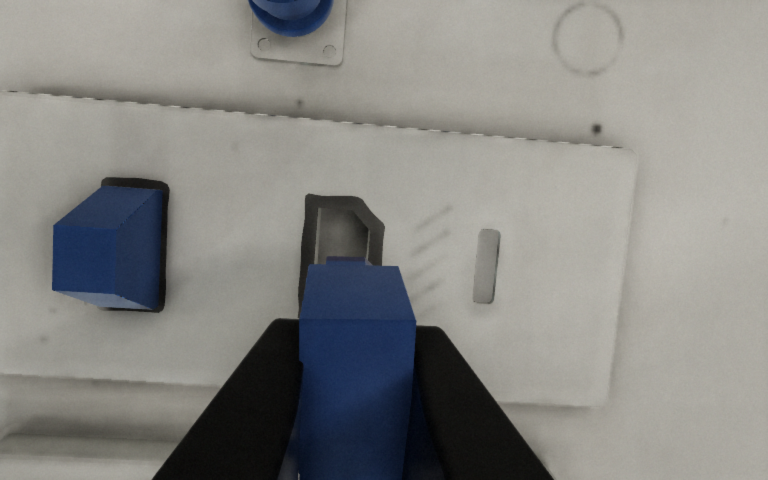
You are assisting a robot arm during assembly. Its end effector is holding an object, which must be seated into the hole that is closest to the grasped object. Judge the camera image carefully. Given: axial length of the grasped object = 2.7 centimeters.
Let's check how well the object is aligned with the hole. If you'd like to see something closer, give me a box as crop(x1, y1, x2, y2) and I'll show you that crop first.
crop(160, 150, 470, 460)
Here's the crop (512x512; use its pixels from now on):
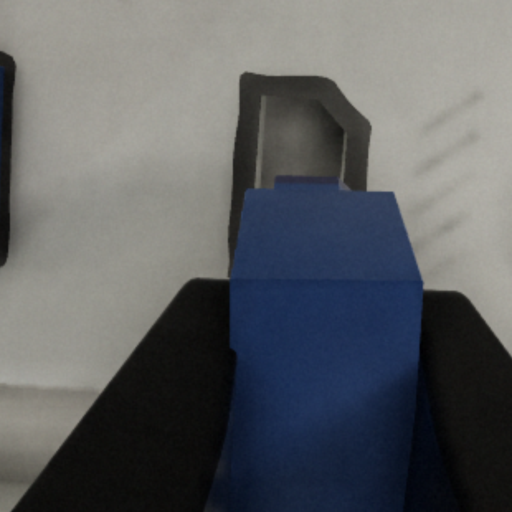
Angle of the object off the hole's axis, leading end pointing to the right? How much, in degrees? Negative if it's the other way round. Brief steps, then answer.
Leading end at [314, 259]
20 mm back along its center line: [320, 371]
If it were straight, that would be at [313, 323]
The difference has a component of 6.3 px to the right
At about 13.91 px/mm, that's 6.3 / 13.91 = 0.5 mm
Its tail end leans asin(0.5 / 20) = 1° that way, so its leading end points to the left
Final answer: -1
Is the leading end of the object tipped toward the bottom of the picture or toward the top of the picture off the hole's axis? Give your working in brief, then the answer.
Leading end at [314, 259]
20 mm back along its center line: [320, 371]
If it were straight, that would be at [313, 323]
The difference has a component of 50.5 px toward the bottom of the picture
At about 13.51 px/mm, that's 50.5 / 13.51 = 3.7 mm
Its tail end leans asin(3.7 / 20) = 11° that way, so its leading end points toward the top of the picture
Final answer: up
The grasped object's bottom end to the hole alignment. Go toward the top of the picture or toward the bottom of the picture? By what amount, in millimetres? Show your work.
Leading end at [314, 259], hole at [299, 181]
Gap along the axis ≈ 14.5 mm
Pushed straight in, it lands at [315, 230]
Its miss has a component of 49.8 px toward the bottom of the picture
Scale that way ≈ 8.82 px/mm
Offset = 49.8 / 8.82 = 5.6 mm
Final answer: up, 5.6 mm
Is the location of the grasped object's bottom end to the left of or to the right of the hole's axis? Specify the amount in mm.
right, 1.8 mm
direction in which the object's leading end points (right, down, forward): [-0.08, -0.28, 0.96]
